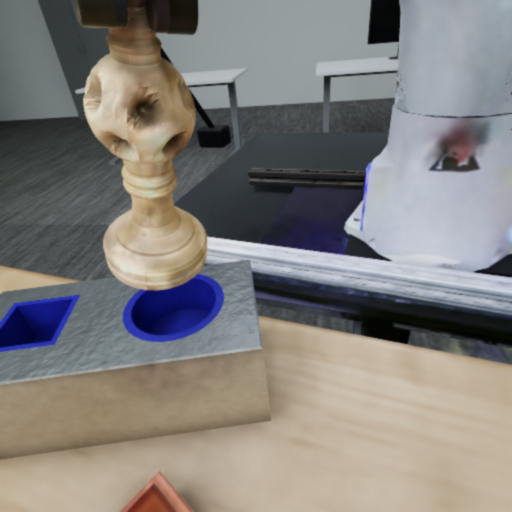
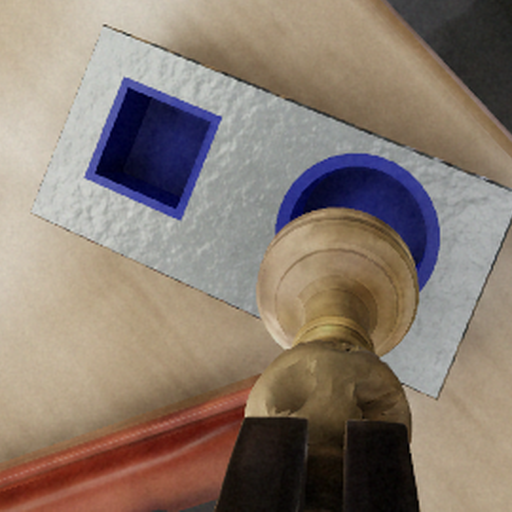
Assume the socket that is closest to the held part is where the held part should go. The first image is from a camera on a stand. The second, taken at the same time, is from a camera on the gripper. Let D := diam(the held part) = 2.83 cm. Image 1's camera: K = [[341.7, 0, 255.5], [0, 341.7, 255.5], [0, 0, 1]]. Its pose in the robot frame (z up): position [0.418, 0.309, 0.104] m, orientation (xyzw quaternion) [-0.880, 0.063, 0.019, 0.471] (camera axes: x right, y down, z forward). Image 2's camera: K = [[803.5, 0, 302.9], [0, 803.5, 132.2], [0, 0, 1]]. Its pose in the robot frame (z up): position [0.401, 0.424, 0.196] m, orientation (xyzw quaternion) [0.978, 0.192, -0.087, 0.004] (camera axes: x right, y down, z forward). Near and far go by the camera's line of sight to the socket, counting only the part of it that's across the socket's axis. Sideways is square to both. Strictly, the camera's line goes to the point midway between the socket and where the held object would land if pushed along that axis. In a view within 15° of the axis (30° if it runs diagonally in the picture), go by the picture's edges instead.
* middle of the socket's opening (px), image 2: (356, 235)
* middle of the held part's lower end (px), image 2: (338, 279)
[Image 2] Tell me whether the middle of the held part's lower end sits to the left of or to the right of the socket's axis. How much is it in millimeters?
0.8 mm left
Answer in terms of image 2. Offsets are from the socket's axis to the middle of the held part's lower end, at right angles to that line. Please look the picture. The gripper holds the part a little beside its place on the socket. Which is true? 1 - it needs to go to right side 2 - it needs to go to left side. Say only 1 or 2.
1
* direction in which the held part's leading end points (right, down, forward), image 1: [-0.14, 0.68, 0.72]
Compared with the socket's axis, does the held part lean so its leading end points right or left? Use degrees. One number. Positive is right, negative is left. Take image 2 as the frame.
-6
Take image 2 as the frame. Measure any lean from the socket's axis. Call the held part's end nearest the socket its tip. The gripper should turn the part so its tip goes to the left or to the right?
So the tip goes to the right.
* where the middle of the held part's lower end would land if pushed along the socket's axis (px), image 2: (352, 261)
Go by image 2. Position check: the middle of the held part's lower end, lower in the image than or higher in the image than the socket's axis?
lower
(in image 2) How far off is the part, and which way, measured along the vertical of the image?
5.4 mm toward the bottom
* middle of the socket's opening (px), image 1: (174, 303)
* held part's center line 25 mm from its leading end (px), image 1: (151, 183)
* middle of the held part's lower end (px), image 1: (158, 254)
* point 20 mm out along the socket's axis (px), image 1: (159, 255)
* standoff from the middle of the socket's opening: 23.9 mm
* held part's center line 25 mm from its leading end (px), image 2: (334, 352)
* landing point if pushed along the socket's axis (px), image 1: (176, 313)
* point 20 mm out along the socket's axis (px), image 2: (344, 246)
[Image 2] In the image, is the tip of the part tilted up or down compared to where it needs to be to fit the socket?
up
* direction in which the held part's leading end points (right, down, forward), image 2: [0.06, -0.27, 0.96]
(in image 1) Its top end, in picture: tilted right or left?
right
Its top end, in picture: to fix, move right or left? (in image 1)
left
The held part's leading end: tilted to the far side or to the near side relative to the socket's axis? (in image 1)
far side
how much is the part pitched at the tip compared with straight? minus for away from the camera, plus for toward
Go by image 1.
-16°
